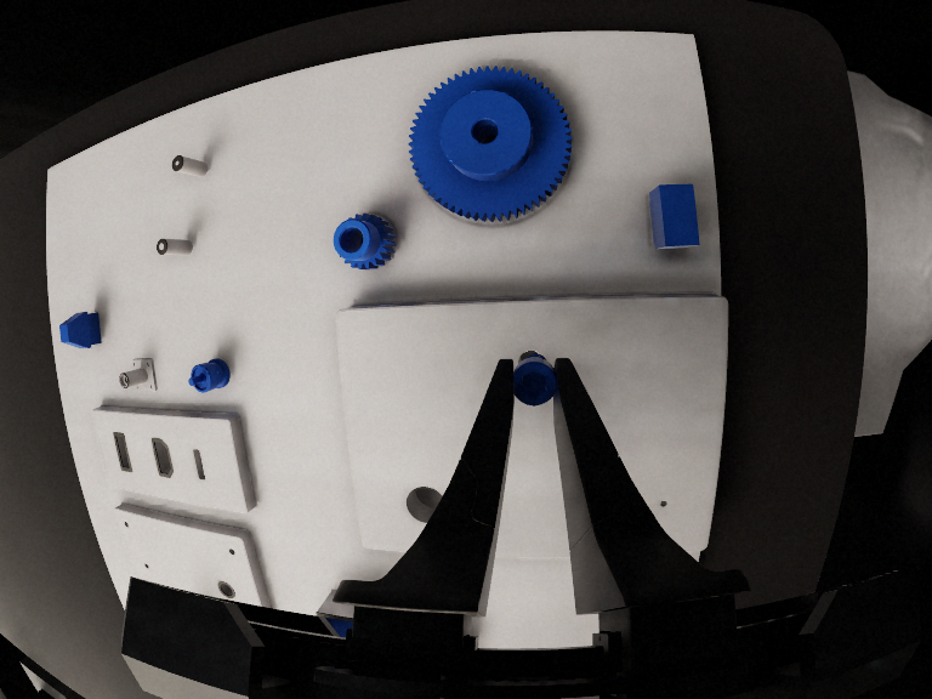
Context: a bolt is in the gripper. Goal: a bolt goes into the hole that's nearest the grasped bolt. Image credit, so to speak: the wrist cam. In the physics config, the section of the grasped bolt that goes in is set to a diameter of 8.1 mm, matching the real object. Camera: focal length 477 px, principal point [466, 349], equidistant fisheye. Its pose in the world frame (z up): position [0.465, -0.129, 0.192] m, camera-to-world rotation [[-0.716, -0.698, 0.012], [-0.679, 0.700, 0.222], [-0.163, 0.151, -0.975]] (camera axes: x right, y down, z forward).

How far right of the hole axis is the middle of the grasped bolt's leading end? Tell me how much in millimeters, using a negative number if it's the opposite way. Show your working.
Leading end at [535, 365], hole at [531, 362]
Gap along the axis ≈ 13.2 mm
Pushed straight in, it lands at [536, 358]
Its miss has a component of 5.4 px right
Scale that way ≈ 2.75 px/mm
Offset = 5.4 / 2.75 = 2.0 mm
=> 2.0

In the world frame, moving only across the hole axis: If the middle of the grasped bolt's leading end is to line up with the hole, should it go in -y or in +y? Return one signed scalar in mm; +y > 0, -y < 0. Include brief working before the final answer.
Move right ≈ -2.0 mm, along [-0.73, -0.69, 0.00]
Move down in the image ≈ 1.6 mm, along [-0.69, 0.73, 0.00]
y: -2.0 × -0.69 + 1.6 × 0.73 = 2.5 mm
=> 2.5

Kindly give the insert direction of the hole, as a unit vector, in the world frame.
[0.00, 0.00, -1.00]

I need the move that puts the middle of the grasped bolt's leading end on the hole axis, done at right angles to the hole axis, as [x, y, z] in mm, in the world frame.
[0.3, 2.5, 0.0]

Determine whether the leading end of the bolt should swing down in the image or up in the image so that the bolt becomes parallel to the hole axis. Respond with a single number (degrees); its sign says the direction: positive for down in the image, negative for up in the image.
0

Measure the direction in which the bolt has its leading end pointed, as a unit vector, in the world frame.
[0.01, 0.00, -1.00]

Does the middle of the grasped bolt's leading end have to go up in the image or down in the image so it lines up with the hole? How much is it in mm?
1.6 mm down

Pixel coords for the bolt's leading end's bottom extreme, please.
[535, 377]

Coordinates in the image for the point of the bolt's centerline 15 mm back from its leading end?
[534, 374]

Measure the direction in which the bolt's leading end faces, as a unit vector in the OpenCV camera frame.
[0.16, -0.16, 0.97]

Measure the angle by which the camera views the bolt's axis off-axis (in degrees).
11
